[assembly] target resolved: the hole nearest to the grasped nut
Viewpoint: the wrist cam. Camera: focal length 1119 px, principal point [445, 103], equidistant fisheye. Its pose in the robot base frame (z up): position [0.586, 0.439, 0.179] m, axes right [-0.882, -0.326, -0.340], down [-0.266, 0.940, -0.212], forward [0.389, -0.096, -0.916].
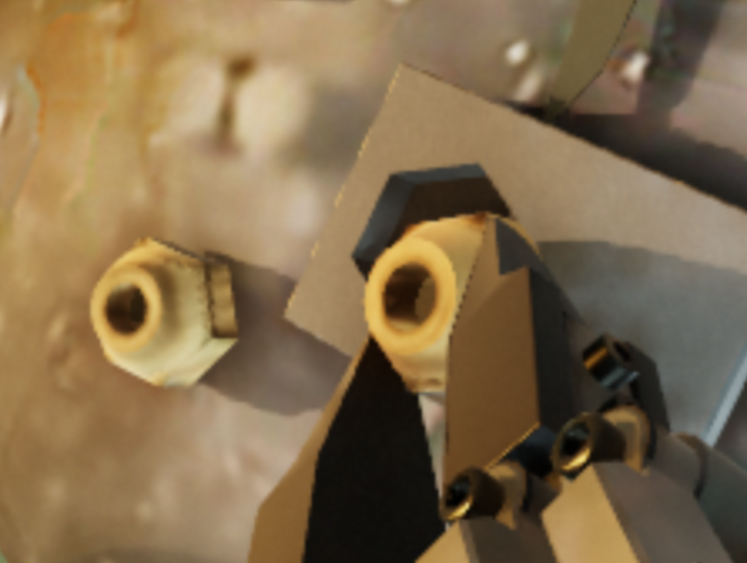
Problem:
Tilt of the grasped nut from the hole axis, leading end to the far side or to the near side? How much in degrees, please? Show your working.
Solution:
If it were straight, the grasped nut would be seen about 18° from end-on
It's seen about 36° from end-on
Its tail end leans 36 - 18 = 18° to the far side, so its leading end points to the near side
So: near side, 18 degrees
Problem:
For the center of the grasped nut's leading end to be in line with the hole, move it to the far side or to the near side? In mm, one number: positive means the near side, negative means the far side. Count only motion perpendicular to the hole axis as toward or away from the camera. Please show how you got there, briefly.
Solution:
Leading end at [487, 312], hole at [438, 249]
Gap along the axis ≈ 4.2 mm
Pushed straight in, it lands at [496, 313]
Its miss has a component of 69.2 px to the near side
Scale that way ≈ 6.26 px/mm
Offset = 69.2 / 6.26 = 11.1 mm
So: -11.1
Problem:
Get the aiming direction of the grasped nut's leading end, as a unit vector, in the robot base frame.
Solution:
[-0.31, -0.02, -0.95]
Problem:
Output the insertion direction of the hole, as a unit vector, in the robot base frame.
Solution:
[0.00, 0.00, -1.00]
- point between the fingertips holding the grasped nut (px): [437, 283]
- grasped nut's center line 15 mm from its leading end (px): [424, 299]
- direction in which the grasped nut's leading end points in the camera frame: [0.60, 0.26, 0.76]
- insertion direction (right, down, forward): [0.34, 0.21, 0.92]
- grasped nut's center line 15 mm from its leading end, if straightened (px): [453, 308]
